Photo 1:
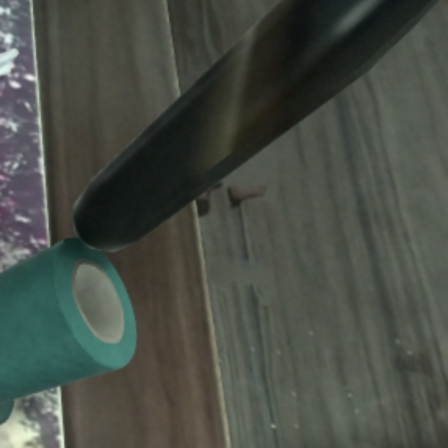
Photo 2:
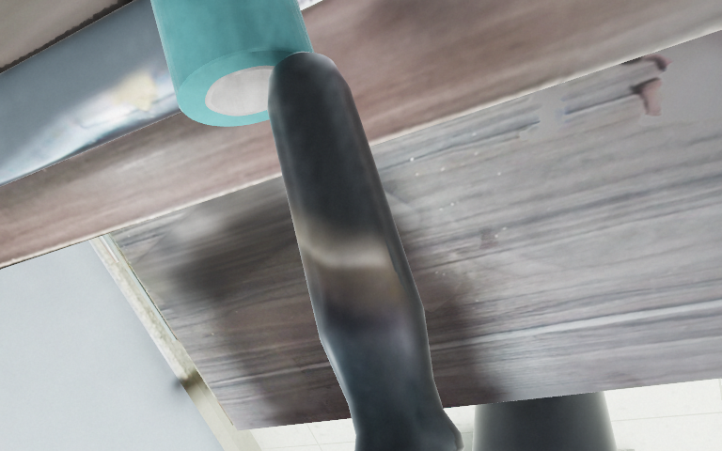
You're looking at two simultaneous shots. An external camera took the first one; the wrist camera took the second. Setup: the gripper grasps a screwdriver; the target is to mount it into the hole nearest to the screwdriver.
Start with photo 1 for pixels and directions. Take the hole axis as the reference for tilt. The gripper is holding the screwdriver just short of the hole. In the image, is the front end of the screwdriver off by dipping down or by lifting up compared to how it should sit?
down

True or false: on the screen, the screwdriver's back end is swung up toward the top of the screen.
True

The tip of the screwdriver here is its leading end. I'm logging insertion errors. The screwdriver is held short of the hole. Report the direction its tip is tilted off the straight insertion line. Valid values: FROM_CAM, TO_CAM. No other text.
FROM_CAM

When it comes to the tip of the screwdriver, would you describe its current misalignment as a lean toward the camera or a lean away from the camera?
Away

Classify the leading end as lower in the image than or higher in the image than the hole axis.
higher
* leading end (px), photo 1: (85, 235)
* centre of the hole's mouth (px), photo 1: (98, 300)
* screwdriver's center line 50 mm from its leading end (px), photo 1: (258, 90)
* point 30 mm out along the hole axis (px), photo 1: (214, 254)
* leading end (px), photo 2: (299, 64)
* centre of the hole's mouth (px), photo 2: (252, 92)
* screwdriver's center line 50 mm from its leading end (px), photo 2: (352, 254)
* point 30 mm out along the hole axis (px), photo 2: (284, 201)
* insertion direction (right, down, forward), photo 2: [-0.30, -0.93, 0.19]
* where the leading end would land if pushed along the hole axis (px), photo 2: (296, 54)
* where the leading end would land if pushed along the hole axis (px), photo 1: (77, 239)

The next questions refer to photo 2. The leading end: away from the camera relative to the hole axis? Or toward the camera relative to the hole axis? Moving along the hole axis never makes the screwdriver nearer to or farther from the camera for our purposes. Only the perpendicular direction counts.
toward

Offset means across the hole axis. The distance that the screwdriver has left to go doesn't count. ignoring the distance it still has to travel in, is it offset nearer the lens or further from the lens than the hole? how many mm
nearer the lens, 11.6 mm

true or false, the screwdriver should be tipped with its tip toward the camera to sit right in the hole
true

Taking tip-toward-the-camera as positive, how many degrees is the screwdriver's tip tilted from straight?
-15 degrees
